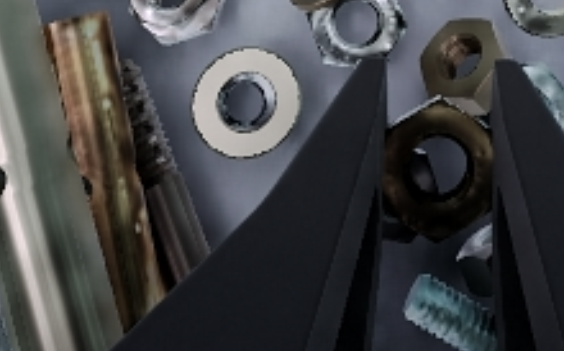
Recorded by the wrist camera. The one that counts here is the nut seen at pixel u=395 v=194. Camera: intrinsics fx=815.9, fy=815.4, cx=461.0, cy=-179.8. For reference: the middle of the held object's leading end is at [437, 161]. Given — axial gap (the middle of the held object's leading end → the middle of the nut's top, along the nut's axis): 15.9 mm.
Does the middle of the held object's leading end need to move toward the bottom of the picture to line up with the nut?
Yes
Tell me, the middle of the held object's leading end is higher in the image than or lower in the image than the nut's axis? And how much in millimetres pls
6 mm higher
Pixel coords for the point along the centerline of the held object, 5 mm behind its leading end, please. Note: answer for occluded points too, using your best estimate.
[438, 167]
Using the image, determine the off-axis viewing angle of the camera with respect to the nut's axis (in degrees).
10
